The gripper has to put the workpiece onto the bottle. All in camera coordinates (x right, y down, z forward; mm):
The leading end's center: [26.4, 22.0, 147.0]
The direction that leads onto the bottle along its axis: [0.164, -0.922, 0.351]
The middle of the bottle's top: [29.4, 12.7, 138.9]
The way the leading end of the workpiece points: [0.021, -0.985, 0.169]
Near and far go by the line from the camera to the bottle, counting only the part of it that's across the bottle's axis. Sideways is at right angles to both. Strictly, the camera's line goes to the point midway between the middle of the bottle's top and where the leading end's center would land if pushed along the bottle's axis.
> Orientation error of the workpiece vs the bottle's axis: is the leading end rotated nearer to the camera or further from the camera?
nearer

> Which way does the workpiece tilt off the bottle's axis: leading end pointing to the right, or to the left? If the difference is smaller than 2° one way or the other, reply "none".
left

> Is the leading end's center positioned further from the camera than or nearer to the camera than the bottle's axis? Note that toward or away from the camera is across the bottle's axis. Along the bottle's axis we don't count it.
further

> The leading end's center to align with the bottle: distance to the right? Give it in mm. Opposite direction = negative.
3.7
